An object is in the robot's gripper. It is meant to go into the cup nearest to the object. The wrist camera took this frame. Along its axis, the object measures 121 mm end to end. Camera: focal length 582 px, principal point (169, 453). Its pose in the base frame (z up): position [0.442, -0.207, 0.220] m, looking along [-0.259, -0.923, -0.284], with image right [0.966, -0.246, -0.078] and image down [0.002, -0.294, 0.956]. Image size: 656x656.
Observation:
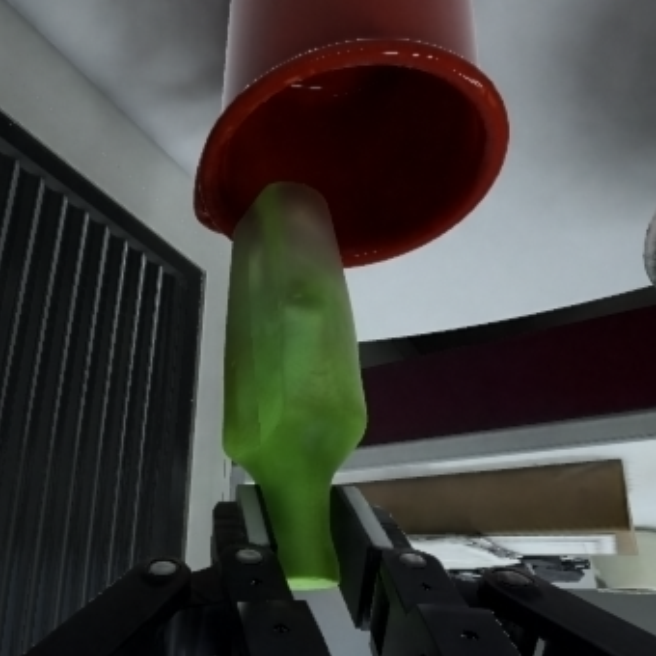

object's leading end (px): (278, 217)
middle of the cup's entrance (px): (342, 186)
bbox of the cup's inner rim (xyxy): [212, 64, 492, 264]
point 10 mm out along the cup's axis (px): (343, 213)
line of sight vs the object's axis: 48 degrees
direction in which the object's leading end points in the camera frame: [0.02, -0.94, 0.34]
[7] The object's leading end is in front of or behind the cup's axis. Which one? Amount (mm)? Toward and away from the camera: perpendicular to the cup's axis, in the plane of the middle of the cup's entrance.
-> behind, 7 mm
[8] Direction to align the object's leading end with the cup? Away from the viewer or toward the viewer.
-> toward
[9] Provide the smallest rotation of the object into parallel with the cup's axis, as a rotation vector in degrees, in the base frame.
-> [3, -4, 0]
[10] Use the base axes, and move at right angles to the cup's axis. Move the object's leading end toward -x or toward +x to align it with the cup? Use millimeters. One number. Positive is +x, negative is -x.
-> 20
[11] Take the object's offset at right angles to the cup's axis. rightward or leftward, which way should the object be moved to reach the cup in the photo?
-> rightward
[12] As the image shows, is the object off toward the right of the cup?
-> No
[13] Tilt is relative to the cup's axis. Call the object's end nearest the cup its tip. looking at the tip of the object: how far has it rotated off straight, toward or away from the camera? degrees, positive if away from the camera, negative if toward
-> +3°
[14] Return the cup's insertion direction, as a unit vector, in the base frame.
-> [0.00, 0.00, -1.00]
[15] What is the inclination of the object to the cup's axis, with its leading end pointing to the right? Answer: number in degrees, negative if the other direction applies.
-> -4
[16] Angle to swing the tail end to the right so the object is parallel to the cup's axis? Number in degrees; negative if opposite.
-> -4
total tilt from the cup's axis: 5 degrees
